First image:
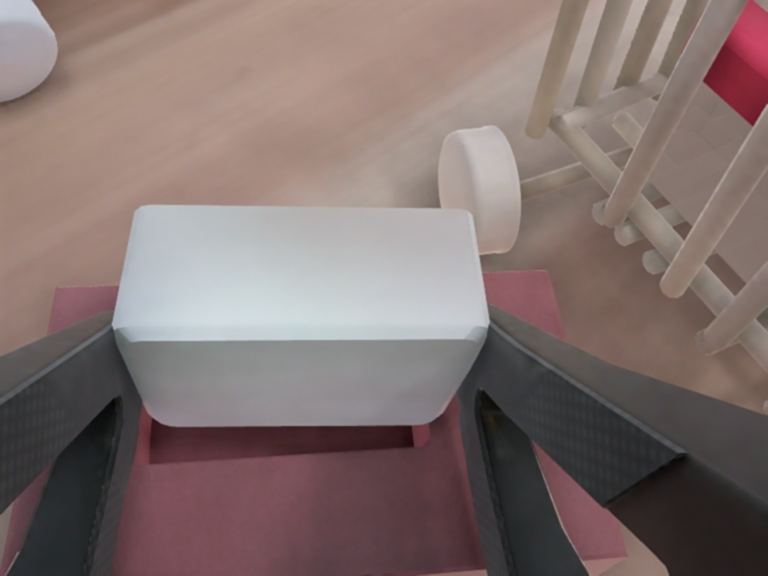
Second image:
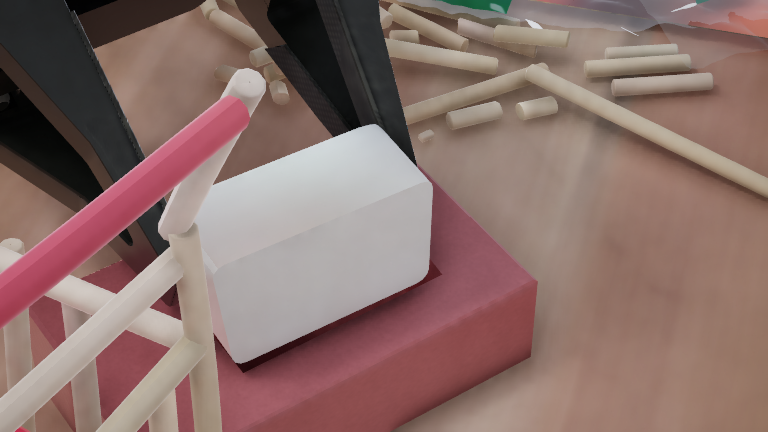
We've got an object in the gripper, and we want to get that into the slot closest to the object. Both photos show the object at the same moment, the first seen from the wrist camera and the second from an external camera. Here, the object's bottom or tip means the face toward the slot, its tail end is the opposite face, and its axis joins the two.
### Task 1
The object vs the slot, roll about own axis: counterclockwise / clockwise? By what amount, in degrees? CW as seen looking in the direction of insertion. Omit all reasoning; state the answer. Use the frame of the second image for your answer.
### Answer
clockwise, 2.8°

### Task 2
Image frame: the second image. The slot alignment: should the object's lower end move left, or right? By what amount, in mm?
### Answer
right, 2.7 mm

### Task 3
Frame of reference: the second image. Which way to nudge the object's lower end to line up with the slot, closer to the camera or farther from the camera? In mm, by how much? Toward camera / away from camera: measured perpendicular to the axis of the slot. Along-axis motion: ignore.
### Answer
farther, 4.2 mm

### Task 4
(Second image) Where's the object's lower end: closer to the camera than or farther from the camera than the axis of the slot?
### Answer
closer
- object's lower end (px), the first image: [303, 370]
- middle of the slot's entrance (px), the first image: [279, 392]
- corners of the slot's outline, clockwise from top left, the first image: [135, 341], [415, 328], [431, 445], [120, 466]
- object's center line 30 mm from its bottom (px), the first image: [300, 273]
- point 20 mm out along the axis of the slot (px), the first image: [273, 337]
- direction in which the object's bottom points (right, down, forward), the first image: [-0.08, 0.56, 0.82]
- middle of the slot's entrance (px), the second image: [317, 288]
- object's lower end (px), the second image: [305, 291]
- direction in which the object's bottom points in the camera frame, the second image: [-0.01, 0.71, 0.70]
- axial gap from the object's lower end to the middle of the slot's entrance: 3.6 mm
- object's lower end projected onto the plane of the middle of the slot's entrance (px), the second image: [305, 303]
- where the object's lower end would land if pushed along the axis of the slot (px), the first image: [304, 379]

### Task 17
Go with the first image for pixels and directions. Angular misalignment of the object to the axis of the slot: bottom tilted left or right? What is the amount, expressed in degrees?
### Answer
right, 0.1°
